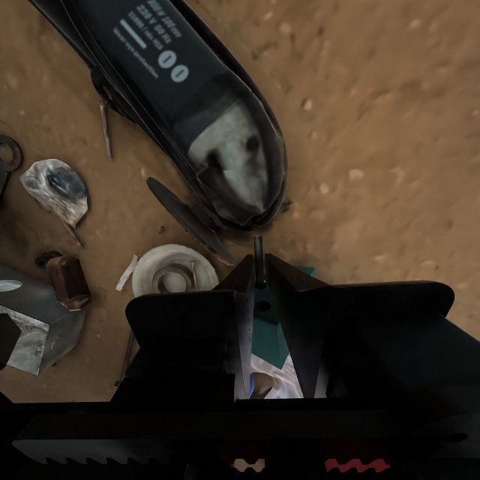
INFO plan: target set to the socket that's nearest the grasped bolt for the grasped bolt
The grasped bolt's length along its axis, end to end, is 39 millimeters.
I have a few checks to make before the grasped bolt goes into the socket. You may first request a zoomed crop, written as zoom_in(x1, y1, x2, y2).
zoom_in(210, 240, 320, 350)
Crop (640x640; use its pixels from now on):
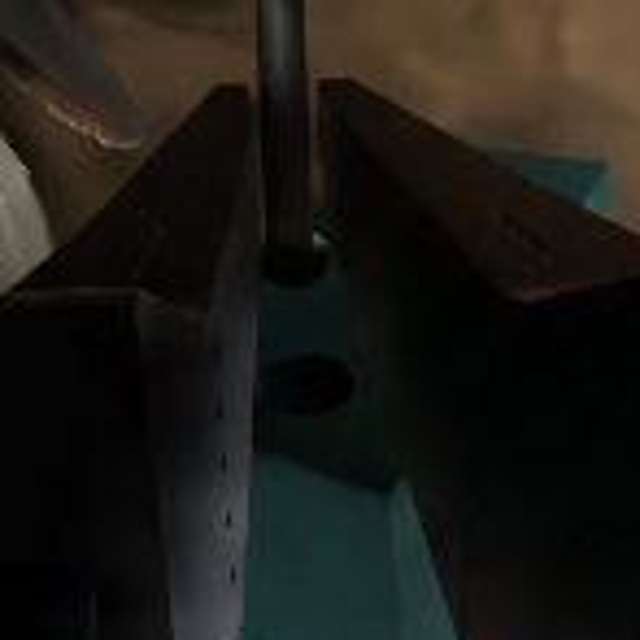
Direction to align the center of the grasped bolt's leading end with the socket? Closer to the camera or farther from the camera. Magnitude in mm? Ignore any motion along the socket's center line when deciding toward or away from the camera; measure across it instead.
Closer, 0.4 mm
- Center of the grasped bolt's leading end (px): (291, 277)
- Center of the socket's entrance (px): (304, 383)
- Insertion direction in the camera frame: [0.13, 0.97, 0.18]
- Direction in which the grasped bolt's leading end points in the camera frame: [0.06, 0.98, 0.20]
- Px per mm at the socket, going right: 7.7
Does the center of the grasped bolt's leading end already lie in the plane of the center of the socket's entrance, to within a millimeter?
No
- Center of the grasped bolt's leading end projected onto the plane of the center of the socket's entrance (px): (303, 381)
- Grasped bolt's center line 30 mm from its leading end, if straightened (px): (265, 51)
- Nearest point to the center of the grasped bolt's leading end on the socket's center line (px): (292, 279)
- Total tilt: 4°
